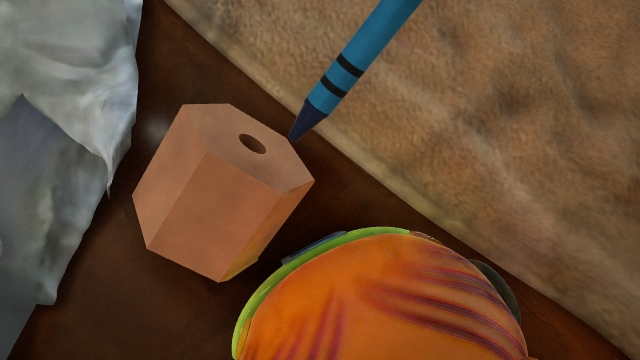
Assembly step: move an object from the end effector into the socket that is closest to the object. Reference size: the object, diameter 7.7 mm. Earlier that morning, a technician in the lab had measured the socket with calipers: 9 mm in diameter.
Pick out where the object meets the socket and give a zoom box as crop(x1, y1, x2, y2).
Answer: crop(200, 40, 420, 260)
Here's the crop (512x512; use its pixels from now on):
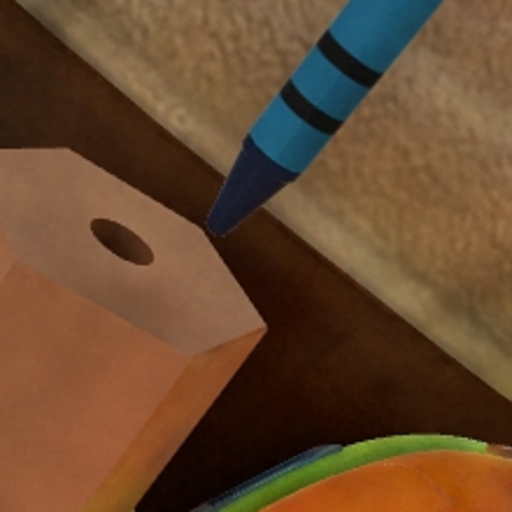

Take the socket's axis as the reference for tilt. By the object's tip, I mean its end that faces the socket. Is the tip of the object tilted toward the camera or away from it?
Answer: away

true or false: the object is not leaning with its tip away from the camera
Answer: false
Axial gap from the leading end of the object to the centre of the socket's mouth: 9.0 mm
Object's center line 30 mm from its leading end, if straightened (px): (366, 10)

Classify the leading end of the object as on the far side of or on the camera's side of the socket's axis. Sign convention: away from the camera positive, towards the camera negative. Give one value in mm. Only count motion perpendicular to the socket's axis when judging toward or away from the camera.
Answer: -3.8
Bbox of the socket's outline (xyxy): [90, 218, 154, 265]
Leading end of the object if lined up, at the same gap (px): (161, 182)
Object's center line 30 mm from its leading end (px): (378, 23)

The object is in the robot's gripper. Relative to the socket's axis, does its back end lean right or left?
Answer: Right

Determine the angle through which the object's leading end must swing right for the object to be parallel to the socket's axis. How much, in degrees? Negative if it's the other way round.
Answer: 3
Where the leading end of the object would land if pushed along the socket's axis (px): (172, 289)
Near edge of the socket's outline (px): (113, 253)
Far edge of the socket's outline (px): (131, 230)
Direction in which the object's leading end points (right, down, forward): [-0.60, 0.68, 0.42]
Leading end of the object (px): (213, 231)
